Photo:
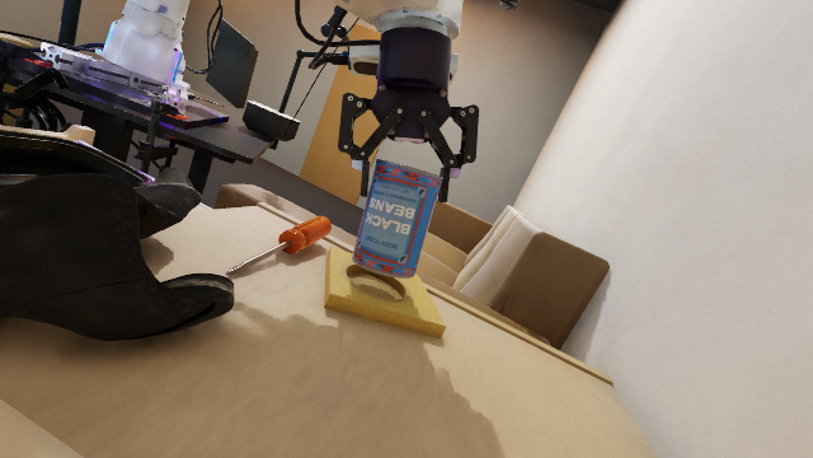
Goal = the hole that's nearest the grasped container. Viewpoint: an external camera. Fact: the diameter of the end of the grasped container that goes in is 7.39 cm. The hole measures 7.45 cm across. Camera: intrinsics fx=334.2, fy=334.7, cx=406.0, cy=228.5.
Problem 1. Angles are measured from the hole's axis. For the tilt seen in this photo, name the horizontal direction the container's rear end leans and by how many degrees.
Left, 8.6°
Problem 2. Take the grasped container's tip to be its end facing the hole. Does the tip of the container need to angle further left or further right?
Further left
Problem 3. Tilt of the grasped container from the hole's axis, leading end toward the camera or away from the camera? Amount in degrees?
Toward, 5.0°
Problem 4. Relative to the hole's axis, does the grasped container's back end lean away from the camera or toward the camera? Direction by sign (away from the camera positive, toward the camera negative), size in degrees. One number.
5.0
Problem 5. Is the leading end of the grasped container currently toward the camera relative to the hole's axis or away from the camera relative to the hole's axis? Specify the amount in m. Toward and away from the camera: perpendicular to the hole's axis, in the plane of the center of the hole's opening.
Unclear from this view: probably between 0.007 m toward and 0.009 m away. I'd look again from closer, or from another side.
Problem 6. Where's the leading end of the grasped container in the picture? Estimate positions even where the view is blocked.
(383, 266)
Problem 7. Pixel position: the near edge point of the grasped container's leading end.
(379, 274)
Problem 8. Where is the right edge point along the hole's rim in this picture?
(406, 294)
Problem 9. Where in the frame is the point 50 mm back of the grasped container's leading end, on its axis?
(394, 224)
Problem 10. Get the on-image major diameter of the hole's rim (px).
65 px
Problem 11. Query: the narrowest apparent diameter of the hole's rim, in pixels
25 px
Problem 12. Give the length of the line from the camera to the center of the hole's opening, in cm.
39.0 cm
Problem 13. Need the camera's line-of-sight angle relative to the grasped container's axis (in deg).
75.7°
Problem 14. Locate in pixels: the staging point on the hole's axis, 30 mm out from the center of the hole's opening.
(386, 258)
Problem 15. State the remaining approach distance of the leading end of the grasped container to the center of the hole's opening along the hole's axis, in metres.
0.019 m
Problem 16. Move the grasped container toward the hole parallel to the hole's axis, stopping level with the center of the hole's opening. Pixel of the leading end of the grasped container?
(376, 281)
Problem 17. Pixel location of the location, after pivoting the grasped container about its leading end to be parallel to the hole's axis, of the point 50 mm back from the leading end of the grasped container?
(401, 227)
